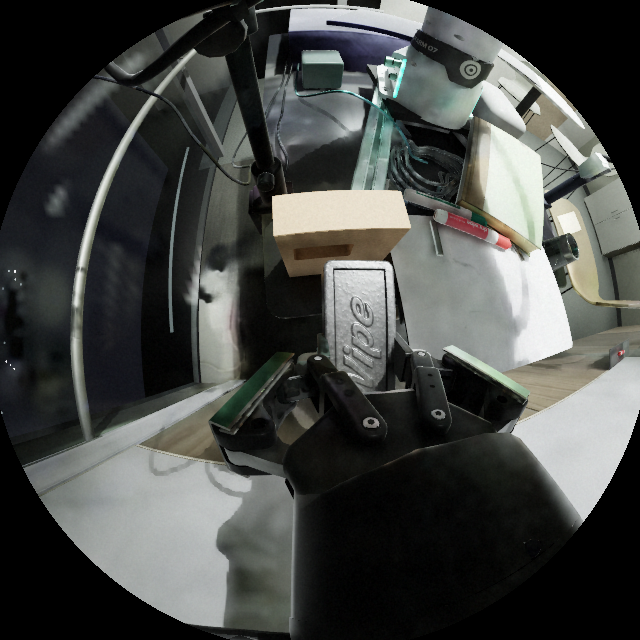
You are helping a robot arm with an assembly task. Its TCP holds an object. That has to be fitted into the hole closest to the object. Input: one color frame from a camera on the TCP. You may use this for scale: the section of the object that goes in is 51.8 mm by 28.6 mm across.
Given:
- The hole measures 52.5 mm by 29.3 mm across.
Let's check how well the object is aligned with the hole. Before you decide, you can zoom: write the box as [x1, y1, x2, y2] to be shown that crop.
[220, 160, 470, 410]
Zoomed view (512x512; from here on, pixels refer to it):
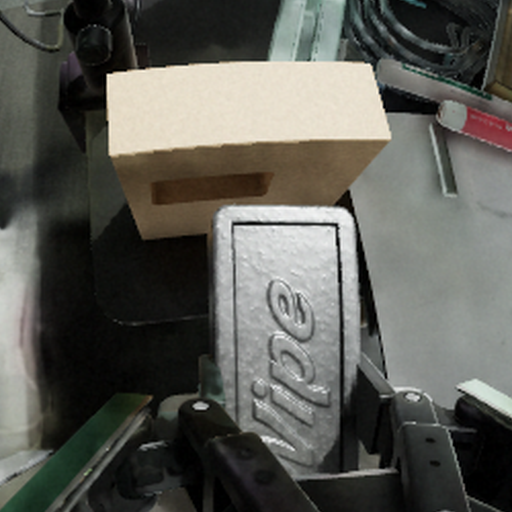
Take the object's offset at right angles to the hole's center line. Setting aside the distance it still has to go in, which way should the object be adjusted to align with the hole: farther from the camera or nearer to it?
Farther
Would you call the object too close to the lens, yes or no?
Yes
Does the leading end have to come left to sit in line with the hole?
yes
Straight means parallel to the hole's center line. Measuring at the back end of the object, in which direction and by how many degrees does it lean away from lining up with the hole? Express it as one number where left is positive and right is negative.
+5°
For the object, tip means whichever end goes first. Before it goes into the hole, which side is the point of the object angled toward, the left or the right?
It's angled toward the right.
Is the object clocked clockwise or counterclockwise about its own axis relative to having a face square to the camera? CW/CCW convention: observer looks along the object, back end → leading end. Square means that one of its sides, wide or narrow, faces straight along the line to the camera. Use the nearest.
clockwise
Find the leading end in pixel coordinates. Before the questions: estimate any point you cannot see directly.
[277, 212]
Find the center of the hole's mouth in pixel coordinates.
[210, 189]
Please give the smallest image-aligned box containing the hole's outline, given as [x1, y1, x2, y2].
[147, 171, 276, 206]
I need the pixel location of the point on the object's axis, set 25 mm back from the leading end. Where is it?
[280, 278]
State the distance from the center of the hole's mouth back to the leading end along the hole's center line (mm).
21 mm
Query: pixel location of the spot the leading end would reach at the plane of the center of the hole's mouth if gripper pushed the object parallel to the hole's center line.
[269, 160]
